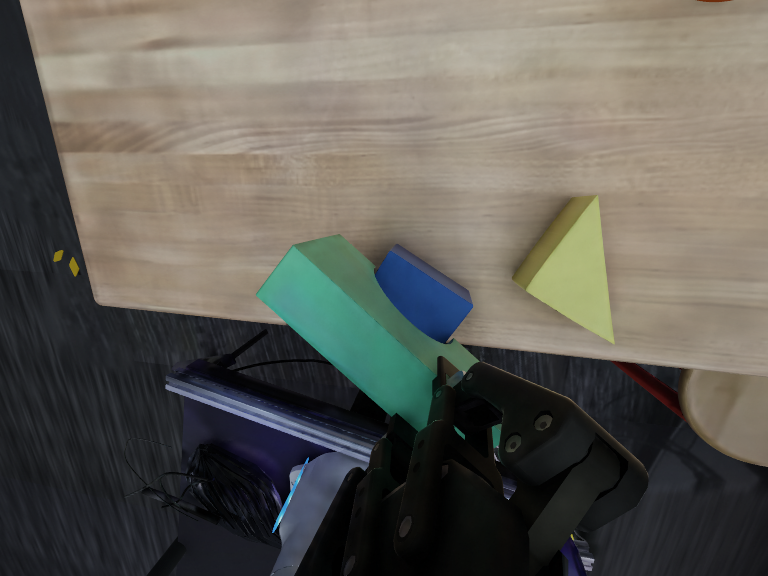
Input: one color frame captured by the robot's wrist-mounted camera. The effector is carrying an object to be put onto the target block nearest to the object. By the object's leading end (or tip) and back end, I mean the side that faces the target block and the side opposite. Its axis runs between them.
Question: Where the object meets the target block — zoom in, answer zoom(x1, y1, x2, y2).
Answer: zoom(280, 200, 520, 440)
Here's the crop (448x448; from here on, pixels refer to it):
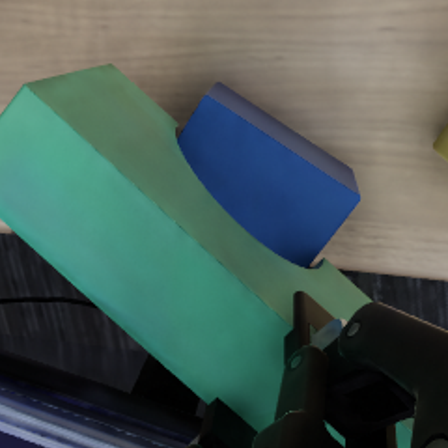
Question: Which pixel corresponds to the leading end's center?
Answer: (221, 219)
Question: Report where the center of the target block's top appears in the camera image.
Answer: (233, 217)
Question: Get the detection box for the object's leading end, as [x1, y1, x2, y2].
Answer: [58, 62, 388, 366]
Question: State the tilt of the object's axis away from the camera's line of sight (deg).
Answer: 21.6
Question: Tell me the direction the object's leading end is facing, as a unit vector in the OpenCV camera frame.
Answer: [0.18, -0.25, 0.95]
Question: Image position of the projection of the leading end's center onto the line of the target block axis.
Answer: (232, 220)
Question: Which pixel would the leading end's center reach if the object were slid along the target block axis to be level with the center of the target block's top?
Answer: (222, 217)
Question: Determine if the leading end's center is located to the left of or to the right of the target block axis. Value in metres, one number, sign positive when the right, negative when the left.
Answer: -0.004
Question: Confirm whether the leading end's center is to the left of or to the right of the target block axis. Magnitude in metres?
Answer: 0.004 m left
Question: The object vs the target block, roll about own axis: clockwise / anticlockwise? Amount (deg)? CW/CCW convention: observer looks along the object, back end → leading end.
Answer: 9.3° clockwise
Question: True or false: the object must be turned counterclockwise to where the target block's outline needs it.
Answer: True
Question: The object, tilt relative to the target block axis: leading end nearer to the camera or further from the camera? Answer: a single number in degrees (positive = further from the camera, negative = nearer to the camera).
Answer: 1.2
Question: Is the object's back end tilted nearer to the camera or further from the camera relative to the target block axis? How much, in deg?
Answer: 1.2° nearer
